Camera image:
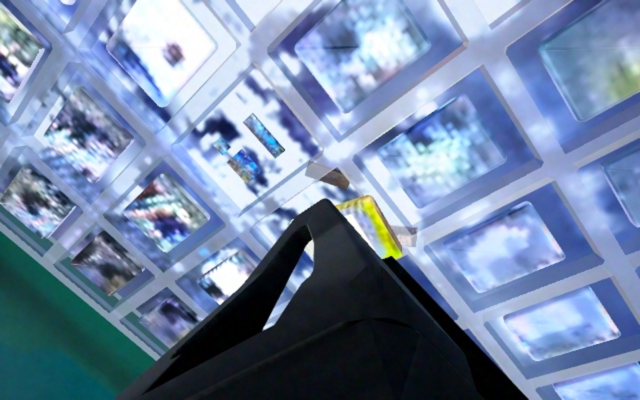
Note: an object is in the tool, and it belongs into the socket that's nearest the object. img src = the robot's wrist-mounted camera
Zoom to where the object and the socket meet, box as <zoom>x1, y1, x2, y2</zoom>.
<zoom>160, 20, 530, 390</zoom>
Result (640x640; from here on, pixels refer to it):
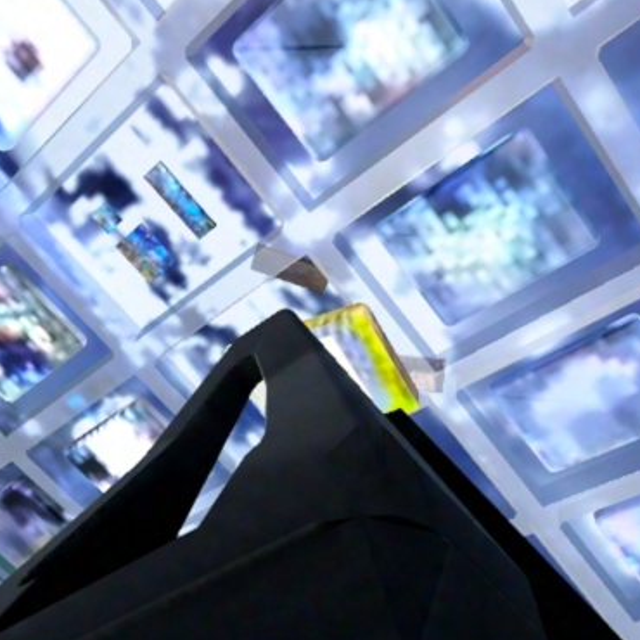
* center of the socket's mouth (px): (276, 373)
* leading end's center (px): (321, 368)
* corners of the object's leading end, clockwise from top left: (223, 344), (365, 297), (421, 393), (286, 425)
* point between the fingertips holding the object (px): (314, 369)
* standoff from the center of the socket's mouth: 5.3 mm
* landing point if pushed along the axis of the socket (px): (324, 355)
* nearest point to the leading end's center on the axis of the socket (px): (271, 386)

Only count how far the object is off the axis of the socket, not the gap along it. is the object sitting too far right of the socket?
yes

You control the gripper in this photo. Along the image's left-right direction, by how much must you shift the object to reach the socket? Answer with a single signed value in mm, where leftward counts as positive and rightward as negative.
+8.9 mm

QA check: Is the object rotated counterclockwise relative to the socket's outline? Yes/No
No

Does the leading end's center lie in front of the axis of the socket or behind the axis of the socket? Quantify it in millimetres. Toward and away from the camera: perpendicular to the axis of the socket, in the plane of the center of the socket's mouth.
8.3 mm in front

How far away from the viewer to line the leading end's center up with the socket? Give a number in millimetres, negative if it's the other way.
+8.3

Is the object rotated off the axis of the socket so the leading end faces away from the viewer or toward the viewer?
toward

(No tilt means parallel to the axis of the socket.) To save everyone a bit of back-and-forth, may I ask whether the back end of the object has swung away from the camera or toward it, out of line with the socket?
Away
